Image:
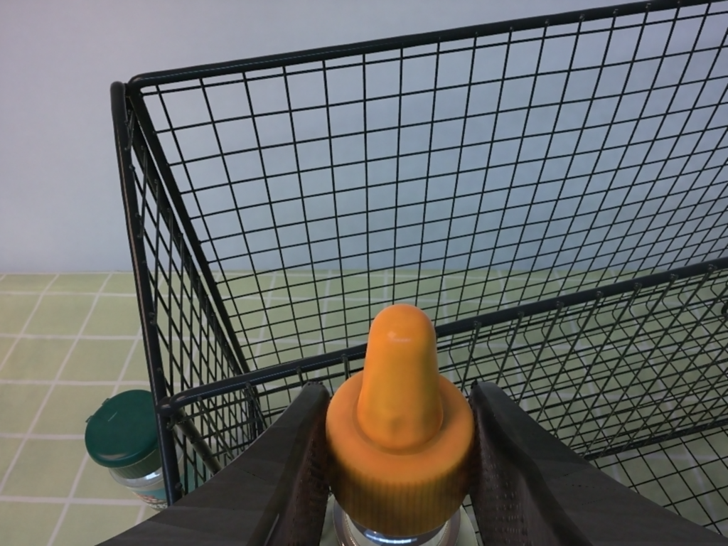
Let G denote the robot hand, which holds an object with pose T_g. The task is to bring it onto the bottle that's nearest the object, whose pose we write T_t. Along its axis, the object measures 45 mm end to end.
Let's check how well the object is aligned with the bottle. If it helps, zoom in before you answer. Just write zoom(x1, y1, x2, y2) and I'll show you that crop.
zoom(270, 226, 590, 546)
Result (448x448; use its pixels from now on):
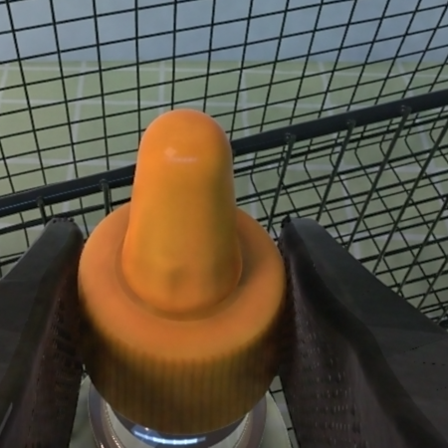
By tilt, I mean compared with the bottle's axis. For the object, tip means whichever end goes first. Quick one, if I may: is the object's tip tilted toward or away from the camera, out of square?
Toward
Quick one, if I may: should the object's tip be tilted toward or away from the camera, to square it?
Away
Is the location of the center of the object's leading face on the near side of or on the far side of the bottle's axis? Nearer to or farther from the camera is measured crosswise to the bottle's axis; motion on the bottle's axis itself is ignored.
Far side
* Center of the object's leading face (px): x=179, y=337
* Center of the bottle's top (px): x=177, y=391
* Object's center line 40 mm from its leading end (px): x=185, y=150
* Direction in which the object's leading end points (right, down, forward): [0.02, 0.82, 0.58]
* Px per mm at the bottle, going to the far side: 6.0
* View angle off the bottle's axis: 16°
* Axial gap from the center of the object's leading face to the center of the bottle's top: 19 mm
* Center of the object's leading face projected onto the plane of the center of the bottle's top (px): x=177, y=374
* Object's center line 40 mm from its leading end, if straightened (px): x=185, y=211
